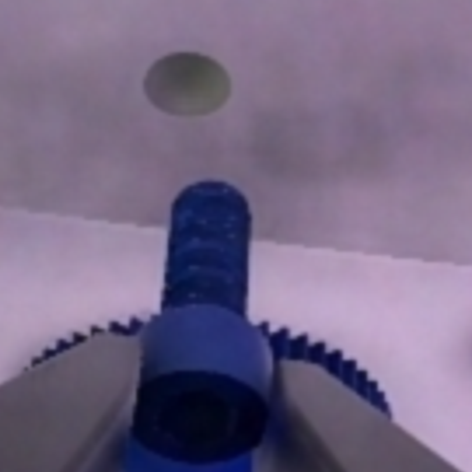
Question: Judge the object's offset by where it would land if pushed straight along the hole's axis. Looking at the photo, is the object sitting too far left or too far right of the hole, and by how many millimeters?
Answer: Too far right, 3 mm
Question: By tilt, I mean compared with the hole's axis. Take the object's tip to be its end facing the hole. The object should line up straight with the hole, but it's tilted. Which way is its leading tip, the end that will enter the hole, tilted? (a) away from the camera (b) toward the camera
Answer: a
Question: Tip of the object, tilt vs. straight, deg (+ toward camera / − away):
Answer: -7°
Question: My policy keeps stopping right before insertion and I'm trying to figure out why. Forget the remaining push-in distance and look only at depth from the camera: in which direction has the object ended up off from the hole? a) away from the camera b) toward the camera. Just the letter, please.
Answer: a
